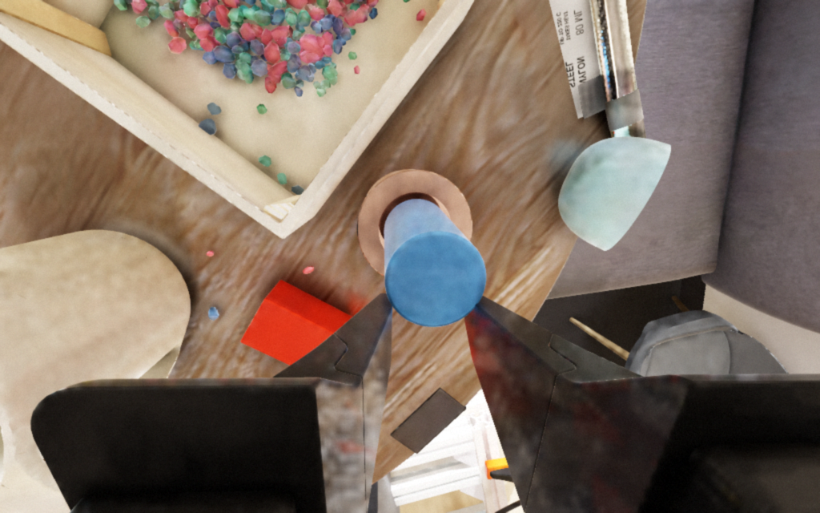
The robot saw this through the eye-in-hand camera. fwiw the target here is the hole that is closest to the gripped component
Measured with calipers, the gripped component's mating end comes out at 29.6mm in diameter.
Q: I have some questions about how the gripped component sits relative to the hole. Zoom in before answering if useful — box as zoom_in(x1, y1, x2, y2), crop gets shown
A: zoom_in(330, 150, 470, 290)
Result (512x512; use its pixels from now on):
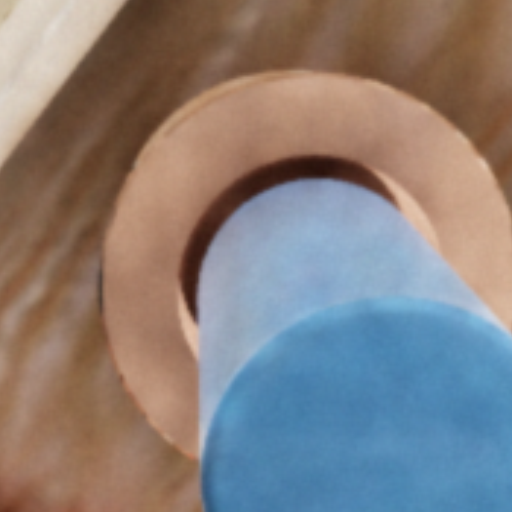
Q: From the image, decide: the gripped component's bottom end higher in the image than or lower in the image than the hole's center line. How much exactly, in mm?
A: 0.4 mm higher
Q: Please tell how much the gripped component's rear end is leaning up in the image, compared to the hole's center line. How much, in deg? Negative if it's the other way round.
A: -3
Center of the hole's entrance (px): (313, 292)
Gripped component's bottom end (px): (315, 295)
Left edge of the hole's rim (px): (177, 294)
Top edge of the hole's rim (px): (313, 155)
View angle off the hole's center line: 12°
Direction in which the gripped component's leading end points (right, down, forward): [-0.08, -0.31, 0.95]
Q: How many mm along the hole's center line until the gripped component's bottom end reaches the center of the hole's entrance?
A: Unclear from nearly end-on: about 2 to 18 mm. A look from the side would help.
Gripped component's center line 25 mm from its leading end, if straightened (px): (341, 339)
